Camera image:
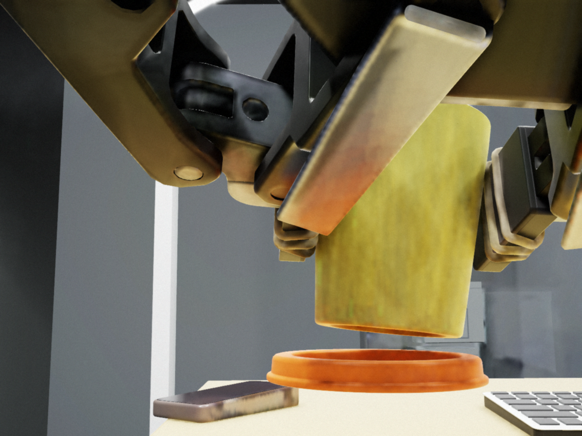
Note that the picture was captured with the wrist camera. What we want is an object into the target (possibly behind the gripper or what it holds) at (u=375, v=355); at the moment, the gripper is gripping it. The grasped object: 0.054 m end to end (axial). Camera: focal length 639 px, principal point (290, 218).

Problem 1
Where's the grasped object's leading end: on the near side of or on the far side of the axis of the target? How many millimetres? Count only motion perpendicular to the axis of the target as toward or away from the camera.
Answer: Hard to tell from this view: somewhere between 1.0 mm to the near side and 14.0 mm to the far side. I'd look again from closer, or from another side.
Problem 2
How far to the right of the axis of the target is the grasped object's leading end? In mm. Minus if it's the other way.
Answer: 3.0
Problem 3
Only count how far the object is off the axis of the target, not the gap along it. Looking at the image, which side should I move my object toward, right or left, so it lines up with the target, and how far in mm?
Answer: Left, 3.0 mm
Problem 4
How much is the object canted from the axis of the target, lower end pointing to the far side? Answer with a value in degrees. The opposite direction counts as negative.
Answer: -4
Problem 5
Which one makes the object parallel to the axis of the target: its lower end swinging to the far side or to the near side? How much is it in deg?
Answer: 4° to the far side
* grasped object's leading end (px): (387, 331)
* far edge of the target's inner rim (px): (375, 350)
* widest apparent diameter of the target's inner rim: 164 px
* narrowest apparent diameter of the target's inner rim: 11 px
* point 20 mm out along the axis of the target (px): (373, 272)
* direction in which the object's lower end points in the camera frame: [-0.10, 0.97, -0.20]
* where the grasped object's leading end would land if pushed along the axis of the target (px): (387, 354)
